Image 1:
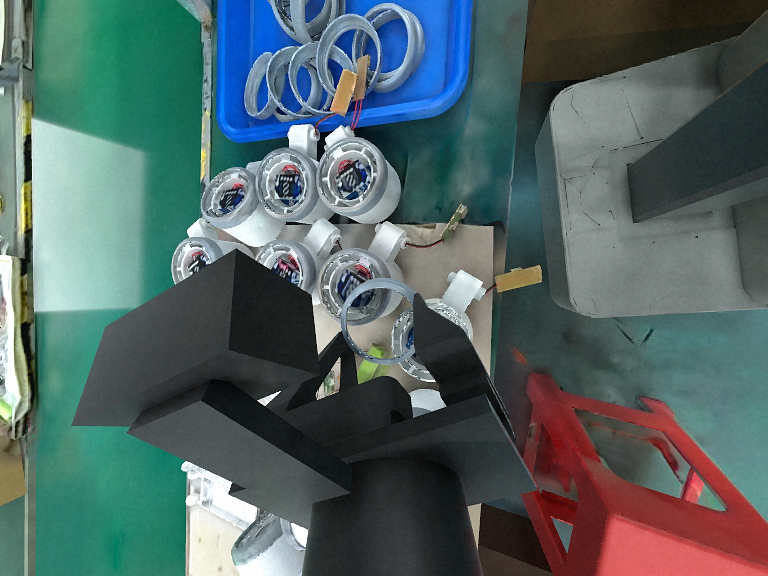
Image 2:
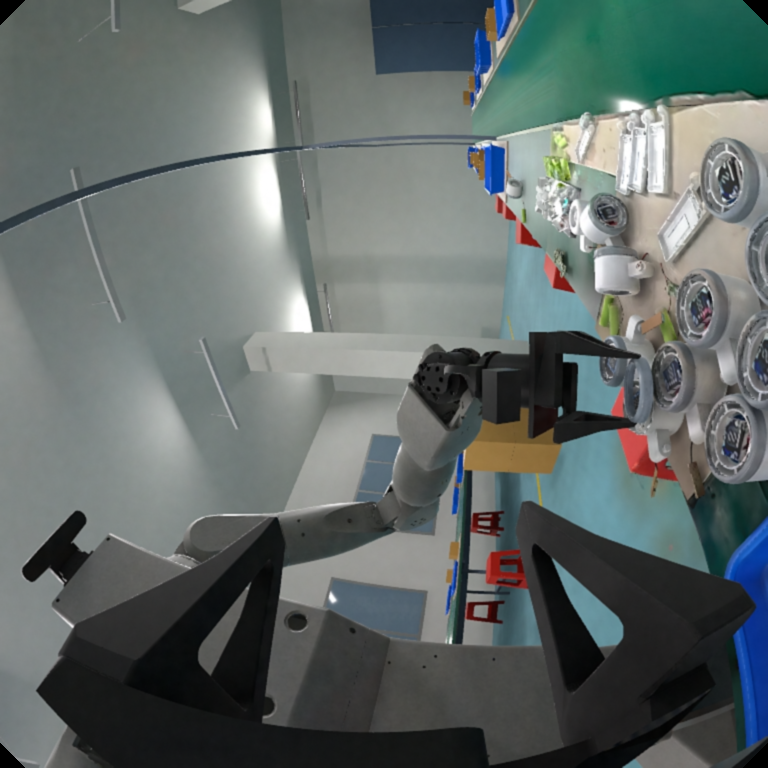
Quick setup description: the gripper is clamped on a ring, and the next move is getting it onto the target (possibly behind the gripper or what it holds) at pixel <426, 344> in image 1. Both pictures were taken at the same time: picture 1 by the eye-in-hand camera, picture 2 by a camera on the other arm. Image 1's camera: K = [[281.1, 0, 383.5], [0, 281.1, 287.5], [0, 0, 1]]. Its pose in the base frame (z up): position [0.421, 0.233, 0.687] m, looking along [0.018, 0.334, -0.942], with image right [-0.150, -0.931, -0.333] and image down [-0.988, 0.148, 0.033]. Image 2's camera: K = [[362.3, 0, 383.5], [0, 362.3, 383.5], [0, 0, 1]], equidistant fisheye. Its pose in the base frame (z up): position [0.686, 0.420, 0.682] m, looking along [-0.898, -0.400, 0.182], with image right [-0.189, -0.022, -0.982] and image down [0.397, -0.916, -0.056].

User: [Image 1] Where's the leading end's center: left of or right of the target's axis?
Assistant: Left
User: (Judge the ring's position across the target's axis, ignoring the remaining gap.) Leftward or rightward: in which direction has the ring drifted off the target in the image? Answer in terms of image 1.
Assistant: Leftward
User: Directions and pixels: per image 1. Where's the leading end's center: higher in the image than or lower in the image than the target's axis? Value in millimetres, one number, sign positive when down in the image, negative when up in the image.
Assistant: -16.9
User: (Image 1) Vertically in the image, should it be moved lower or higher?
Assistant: Lower
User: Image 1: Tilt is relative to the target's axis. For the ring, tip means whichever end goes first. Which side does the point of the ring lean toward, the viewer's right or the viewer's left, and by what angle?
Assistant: The viewer's left, 9°
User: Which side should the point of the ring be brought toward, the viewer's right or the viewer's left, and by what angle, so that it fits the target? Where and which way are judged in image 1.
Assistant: The viewer's right, 9°
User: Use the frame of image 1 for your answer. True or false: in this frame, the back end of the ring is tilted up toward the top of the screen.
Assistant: False
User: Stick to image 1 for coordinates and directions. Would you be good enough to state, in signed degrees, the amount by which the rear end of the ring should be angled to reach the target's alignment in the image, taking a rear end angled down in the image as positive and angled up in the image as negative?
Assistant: -7°
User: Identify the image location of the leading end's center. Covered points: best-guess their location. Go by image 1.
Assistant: (384, 320)
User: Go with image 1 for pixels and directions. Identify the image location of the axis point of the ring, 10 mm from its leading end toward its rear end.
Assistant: (381, 324)
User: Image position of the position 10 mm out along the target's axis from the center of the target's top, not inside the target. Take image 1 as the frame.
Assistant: (424, 348)
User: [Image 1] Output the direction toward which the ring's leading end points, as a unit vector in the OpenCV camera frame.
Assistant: [0.19, -0.16, 0.97]
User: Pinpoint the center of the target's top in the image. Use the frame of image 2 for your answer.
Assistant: (633, 405)
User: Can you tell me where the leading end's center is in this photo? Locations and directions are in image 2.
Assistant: (642, 390)
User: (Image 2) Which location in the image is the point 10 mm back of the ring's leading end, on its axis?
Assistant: (632, 390)
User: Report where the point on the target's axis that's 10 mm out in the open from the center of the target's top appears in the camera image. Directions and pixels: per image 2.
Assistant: (625, 404)
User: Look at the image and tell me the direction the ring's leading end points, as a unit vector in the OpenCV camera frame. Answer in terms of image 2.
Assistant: [0.93, 0.00, -0.36]
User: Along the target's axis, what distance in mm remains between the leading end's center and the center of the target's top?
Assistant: 8.1 mm
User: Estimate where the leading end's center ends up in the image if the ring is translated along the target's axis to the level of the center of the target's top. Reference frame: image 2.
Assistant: (649, 390)
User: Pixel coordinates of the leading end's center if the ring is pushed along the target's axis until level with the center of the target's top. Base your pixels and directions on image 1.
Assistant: (387, 318)
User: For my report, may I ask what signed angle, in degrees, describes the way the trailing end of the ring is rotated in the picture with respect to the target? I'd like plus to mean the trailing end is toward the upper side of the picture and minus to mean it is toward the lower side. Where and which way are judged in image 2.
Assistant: -3°
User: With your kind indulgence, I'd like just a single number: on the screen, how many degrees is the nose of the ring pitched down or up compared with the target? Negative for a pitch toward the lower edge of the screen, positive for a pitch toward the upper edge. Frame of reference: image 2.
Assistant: +3°
